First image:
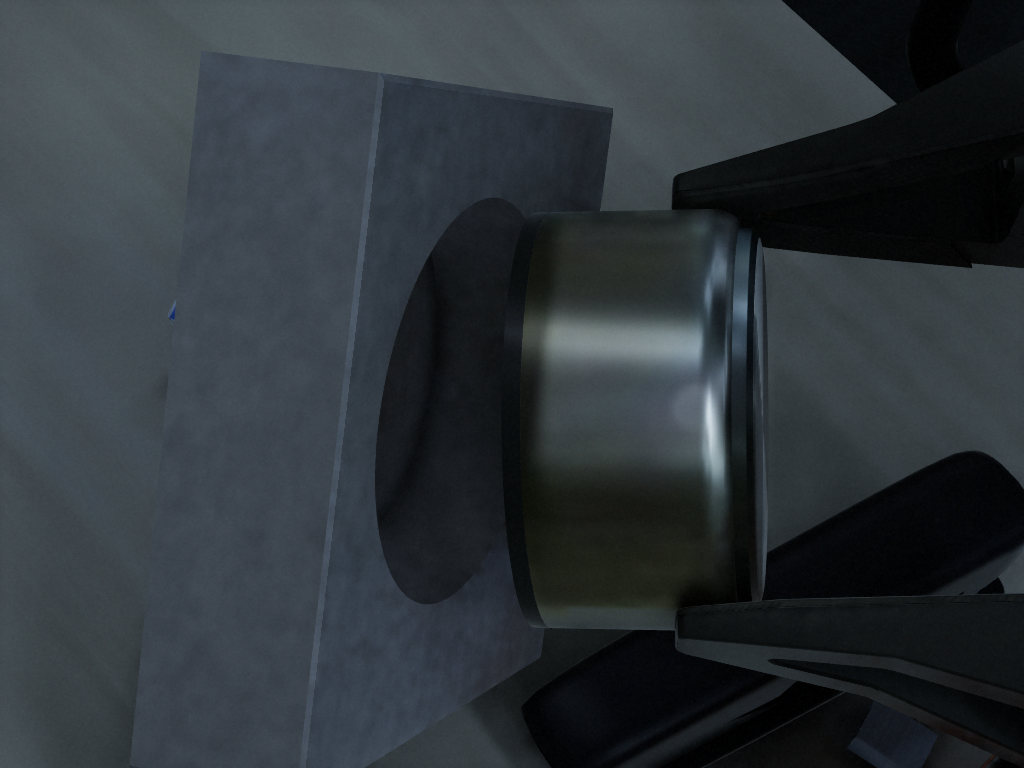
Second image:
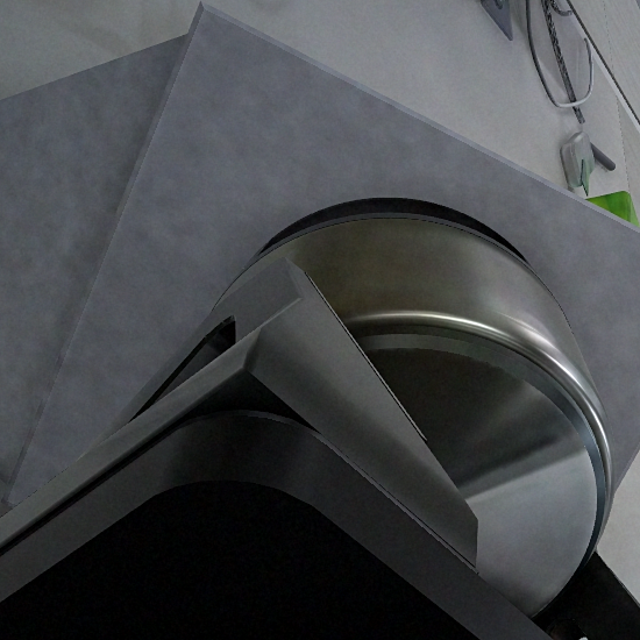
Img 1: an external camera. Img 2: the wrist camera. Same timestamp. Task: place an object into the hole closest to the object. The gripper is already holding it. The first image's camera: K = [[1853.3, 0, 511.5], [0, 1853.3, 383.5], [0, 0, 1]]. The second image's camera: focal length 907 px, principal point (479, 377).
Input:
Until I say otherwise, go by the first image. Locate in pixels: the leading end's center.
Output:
(537, 419)
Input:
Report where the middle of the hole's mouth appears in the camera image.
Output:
(468, 402)
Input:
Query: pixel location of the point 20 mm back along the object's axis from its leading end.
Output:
(654, 419)
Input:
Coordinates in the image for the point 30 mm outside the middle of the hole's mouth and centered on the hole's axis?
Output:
(630, 433)
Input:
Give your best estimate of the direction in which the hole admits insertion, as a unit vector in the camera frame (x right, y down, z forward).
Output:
[-0.92, -0.17, 0.35]
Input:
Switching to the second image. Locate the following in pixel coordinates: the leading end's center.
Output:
(390, 392)
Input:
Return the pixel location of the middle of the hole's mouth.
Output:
(391, 378)
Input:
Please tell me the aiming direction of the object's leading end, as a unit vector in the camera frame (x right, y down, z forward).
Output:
[-0.12, -0.51, 0.85]
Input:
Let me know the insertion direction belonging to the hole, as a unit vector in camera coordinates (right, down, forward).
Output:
[-0.08, -0.28, 0.96]
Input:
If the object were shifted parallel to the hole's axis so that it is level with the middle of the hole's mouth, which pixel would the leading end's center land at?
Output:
(391, 372)
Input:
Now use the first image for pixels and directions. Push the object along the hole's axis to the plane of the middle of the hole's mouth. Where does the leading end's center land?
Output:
(465, 405)
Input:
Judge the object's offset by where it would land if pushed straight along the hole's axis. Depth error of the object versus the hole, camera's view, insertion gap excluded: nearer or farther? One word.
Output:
nearer
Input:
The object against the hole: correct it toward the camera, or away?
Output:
away
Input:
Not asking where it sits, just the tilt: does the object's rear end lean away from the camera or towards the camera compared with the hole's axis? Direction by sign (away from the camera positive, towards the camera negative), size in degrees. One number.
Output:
10.6
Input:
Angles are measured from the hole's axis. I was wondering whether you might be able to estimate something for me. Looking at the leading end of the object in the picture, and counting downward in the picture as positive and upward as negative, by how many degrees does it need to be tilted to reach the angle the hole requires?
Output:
-10.7°
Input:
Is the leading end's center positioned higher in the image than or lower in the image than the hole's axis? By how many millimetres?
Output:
Lower, 0.7 mm
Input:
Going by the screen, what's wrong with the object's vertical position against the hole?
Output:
It's low
